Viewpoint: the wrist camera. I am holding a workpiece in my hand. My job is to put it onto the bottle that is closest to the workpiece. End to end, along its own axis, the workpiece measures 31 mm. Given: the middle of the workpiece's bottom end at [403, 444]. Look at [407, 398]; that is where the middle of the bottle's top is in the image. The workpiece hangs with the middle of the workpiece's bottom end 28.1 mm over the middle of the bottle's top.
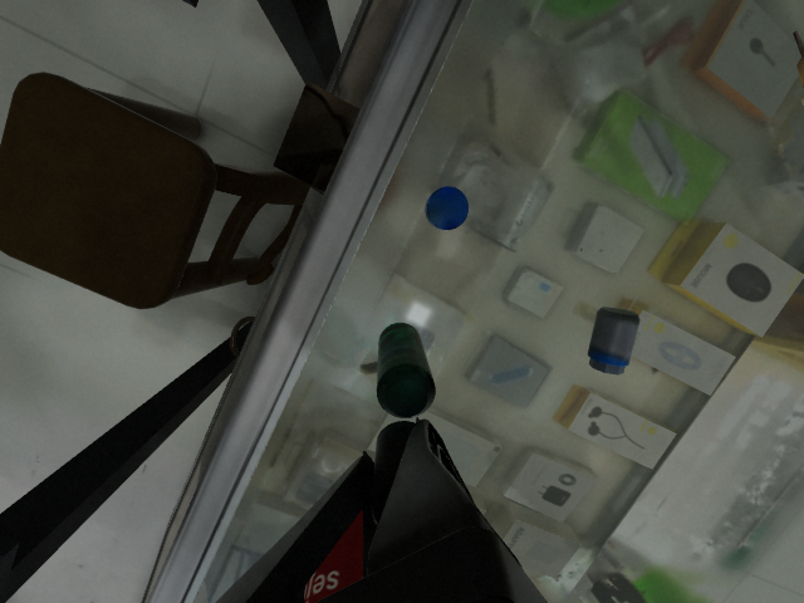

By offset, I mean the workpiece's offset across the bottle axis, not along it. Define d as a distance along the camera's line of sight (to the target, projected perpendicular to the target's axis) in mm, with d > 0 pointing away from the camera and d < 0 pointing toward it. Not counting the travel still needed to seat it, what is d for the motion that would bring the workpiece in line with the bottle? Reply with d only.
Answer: -3.7

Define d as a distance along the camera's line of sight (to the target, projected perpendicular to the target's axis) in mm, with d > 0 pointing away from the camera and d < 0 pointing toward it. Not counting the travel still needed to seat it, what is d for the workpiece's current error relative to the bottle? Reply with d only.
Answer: 3.7
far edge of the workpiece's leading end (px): [405, 466]
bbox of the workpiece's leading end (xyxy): [376, 420, 430, 467]
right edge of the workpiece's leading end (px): [430, 441]
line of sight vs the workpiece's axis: 38°
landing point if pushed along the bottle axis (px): [400, 406]
